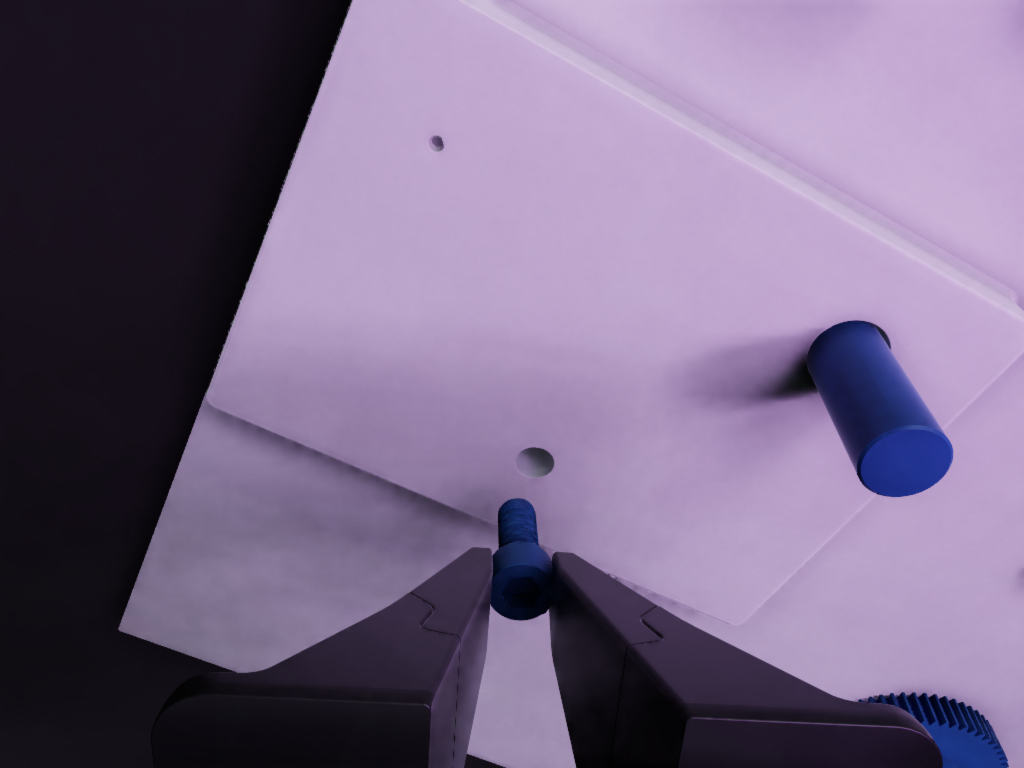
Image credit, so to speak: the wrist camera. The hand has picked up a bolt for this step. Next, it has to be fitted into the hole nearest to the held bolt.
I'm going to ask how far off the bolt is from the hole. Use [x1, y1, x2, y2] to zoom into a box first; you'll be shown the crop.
[360, 390, 640, 670]
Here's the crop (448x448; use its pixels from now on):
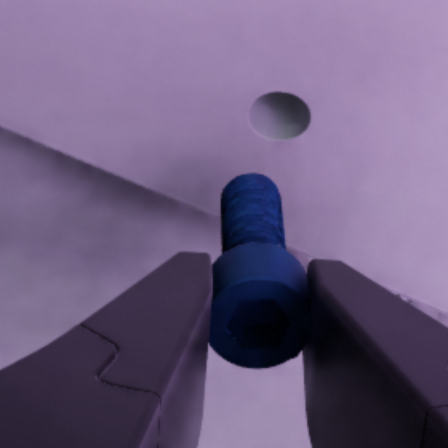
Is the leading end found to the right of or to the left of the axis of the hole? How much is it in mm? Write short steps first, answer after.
Leading end at (250, 199), hole at (279, 117)
Gap along the axis ≈ 17.8 mm
Pushed straight in, it lands at (257, 117)
Its miss has a component of 22.1 px to the left
Scale that way ≈ 6.77 px/mm
Offset = 22.1 / 6.77 = 3.3 mm
Final answer: Left, 3.3 mm
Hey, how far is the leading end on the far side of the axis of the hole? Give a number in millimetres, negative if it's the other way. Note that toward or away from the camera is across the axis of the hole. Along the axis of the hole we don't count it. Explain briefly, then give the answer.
Leading end at (250, 199), hole at (279, 117)
Gap along the axis ≈ 17.8 mm
Pushed straight in, it lands at (257, 117)
Its miss has a component of 2.2 px further from the camera
Scale that way ≈ 5.3 px/mm
Offset = 2.2 / 5.3 = 0.4 mm
Final answer: 0.4
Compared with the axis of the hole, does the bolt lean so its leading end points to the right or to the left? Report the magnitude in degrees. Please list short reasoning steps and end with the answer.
Leading end at (250, 199)
20 mm back along its center line: (257, 285)
If it were straight, that would be at (242, 309)
The difference has a component of 13.7 px to the right
At about 8.12 px/mm, that's 13.7 / 8.12 = 1.7 mm
Its tail end leans asin(1.7 / 20) = 5° that way, so its leading end points to the left
Final answer: Left, 5°
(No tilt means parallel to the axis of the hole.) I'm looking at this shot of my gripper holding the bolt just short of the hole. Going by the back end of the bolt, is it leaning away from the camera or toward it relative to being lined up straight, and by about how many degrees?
Toward the camera, 11°
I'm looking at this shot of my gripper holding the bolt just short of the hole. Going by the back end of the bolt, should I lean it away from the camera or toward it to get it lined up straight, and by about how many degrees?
Away from the camera, 11°
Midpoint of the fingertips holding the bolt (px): (267, 282)
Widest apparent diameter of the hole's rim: 61 px
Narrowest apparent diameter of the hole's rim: 48 px
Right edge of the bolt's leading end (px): (281, 200)
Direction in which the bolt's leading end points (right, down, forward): [-0.04, -0.38, 0.92]
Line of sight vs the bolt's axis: 31°
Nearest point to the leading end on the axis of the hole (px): (274, 198)
